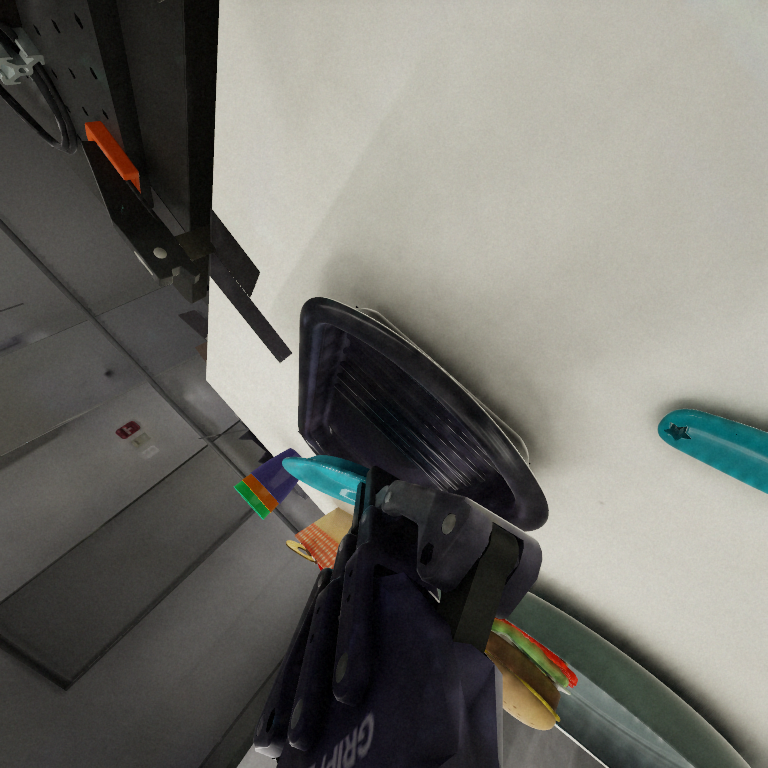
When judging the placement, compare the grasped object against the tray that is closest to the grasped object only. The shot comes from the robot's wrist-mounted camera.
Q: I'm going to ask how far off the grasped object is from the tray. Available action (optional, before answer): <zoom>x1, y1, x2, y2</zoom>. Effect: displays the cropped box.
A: <zoom>210, 180, 670, 640</zoom>
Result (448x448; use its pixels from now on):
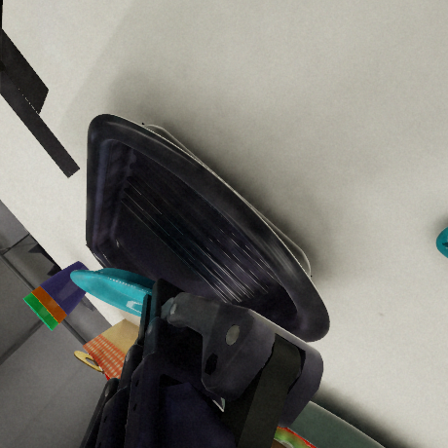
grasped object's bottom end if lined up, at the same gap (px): (140, 286)
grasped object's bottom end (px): (140, 288)
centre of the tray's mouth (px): (153, 272)
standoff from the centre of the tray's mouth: 14.7 mm
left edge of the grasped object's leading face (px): (98, 269)
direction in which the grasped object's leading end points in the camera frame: [0.32, -0.79, 0.52]

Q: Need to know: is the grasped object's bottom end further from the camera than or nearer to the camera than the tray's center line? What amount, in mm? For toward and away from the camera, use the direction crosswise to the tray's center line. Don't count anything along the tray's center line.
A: Can't tell exactly from this view: somewhere between 7.0 mm nearer and 4.0 mm further. I'd look again from closer, or from another side.
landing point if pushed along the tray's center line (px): (153, 273)

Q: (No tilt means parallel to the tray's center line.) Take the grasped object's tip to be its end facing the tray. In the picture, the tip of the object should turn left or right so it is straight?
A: right
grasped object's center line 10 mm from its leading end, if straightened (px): (131, 298)
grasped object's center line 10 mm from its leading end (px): (135, 301)
